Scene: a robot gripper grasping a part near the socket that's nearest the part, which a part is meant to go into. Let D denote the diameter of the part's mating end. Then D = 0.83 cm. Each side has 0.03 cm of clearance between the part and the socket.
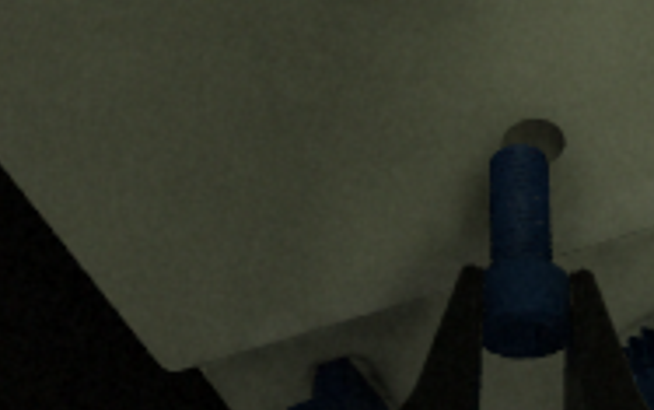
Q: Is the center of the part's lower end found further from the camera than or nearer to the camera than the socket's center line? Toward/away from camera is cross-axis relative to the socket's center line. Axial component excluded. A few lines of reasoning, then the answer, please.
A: Leading end at (519, 162), socket at (533, 144)
Gap along the axis ≈ 10.1 mm
Pushed straight in, it lands at (516, 117)
Its miss has a component of 27.7 px nearer to the camera
Scale that way ≈ 5.45 px/mm
Offset = 27.7 / 5.45 = 5.1 mm
Final answer: nearer
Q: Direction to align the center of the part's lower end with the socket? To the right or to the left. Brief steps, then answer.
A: Leading end at (519, 162), socket at (533, 144)
Gap along the axis ≈ 10.1 mm
Pushed straight in, it lands at (516, 117)
Its miss has a component of 15.1 px to the left
Scale that way ≈ 6.95 px/mm
Offset = 15.1 / 6.95 = 2.2 mm
Final answer: right
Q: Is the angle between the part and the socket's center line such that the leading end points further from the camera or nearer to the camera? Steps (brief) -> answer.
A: If it were straight, the part would be seen about 39° from end-on
It's seen about 53° from end-on
Its tail end leans 53 - 39 = 14° further from the camera, so its leading end points nearer to the camera
Final answer: nearer
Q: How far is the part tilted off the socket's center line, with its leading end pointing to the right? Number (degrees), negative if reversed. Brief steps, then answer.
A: Leading end at (519, 162)
20 mm back along its center line: (523, 283)
If it were straight, that would be at (524, 260)
The difference has a component of 2.7 px to the left
At about 7.68 px/mm, that's 2.7 / 7.68 = 0.4 mm
Its tail end leans asin(0.4 / 20) = 1° that way, so its leading end points to the right
Final answer: +1
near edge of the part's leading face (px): (517, 144)
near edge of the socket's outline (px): (531, 119)
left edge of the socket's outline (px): (502, 146)
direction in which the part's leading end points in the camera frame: [0.03, -0.85, 0.53]
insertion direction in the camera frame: [0.05, -0.70, 0.71]
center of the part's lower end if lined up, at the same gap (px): (536, 189)
